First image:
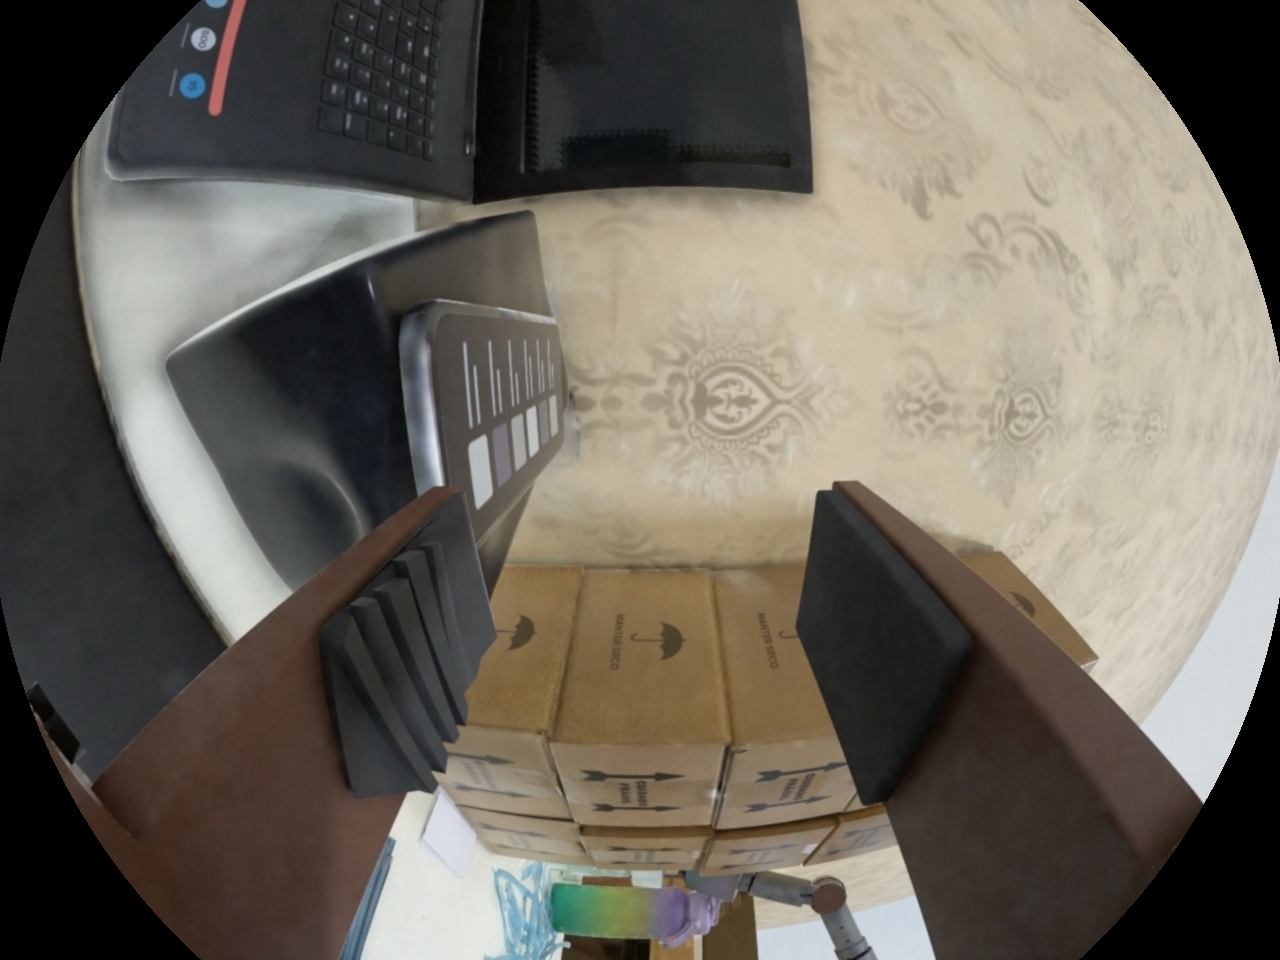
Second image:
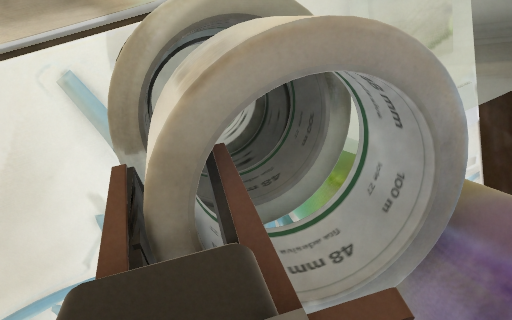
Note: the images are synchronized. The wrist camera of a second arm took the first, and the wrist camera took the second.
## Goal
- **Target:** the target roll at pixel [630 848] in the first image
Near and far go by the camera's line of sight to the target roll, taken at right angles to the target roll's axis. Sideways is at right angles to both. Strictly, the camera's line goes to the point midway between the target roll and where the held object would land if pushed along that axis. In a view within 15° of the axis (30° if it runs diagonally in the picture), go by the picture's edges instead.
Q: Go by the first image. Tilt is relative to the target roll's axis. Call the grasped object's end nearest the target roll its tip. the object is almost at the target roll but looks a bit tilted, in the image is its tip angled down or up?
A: its tip is angled up.
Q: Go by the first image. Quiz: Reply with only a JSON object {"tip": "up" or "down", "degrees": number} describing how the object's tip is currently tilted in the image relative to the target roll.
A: {"tip": "up", "degrees": 5}
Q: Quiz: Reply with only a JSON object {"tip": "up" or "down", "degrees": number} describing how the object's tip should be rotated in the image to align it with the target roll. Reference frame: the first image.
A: {"tip": "down", "degrees": 5}
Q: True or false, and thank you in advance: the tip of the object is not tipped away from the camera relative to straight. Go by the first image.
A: False
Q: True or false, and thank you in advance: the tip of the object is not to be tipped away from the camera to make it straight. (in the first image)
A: True
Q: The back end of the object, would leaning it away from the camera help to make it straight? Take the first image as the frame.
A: Yes
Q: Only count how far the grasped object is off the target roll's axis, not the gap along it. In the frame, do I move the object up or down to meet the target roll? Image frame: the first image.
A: up
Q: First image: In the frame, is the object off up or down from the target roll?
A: down
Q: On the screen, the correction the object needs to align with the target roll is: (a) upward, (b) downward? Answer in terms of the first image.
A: (a) upward
